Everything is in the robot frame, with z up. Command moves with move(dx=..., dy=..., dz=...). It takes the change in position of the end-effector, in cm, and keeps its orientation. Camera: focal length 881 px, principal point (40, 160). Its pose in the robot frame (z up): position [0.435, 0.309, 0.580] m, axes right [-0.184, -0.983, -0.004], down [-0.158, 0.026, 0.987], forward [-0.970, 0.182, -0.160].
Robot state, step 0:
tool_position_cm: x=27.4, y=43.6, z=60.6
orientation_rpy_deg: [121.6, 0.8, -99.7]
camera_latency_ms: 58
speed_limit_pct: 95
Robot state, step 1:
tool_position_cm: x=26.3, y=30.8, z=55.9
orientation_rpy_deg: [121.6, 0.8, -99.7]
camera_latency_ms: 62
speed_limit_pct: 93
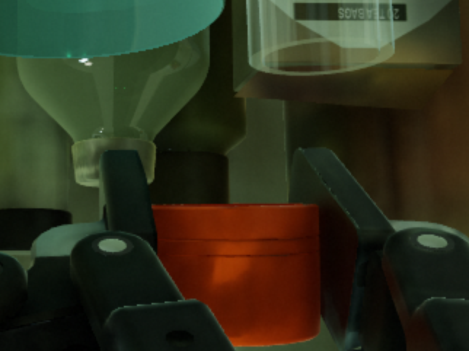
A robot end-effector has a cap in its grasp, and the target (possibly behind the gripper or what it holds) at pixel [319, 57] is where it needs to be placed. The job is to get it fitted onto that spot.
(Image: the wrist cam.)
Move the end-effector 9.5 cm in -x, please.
move(dx=-9.5, dy=0.0, dz=0.0)

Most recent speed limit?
93%
